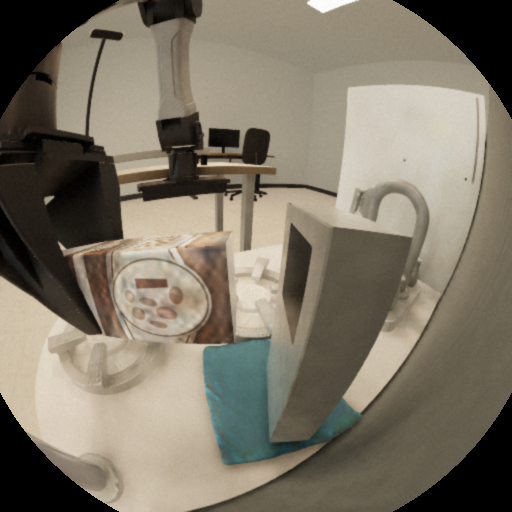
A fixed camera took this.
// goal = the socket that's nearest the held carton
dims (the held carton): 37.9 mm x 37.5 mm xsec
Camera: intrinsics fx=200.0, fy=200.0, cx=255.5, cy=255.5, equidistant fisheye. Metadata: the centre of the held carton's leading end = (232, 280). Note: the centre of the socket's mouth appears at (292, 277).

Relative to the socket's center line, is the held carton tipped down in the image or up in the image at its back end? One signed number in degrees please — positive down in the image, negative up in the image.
6

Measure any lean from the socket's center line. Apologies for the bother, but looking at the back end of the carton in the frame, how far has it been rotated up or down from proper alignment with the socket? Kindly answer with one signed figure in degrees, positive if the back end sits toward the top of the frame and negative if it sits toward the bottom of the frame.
-6°

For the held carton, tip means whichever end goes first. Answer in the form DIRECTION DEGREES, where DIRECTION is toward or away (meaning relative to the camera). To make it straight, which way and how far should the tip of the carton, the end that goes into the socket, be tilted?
toward 2

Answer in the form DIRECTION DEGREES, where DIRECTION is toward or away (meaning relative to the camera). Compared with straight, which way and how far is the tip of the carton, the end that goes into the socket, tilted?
away 2

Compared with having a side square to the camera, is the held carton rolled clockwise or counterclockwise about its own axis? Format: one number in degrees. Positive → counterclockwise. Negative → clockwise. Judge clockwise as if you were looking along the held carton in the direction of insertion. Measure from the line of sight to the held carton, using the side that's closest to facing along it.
-20

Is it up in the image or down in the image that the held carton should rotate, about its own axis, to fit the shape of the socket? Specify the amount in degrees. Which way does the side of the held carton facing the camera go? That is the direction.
down, 7 degrees

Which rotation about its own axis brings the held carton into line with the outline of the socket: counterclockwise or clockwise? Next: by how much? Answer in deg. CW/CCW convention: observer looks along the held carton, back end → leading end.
clockwise, 7 degrees

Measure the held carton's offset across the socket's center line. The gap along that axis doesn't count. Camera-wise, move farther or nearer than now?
Nearer

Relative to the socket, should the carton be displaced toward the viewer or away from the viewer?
Toward the viewer
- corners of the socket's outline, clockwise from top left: (290, 222), (312, 246), (292, 346), (282, 294)
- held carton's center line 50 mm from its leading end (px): (128, 283)
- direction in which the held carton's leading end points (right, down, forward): [1.00, -0.05, 0.05]
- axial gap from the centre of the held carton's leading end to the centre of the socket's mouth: 24.2 mm
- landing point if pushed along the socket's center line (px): (290, 283)
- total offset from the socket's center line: 4.8 mm
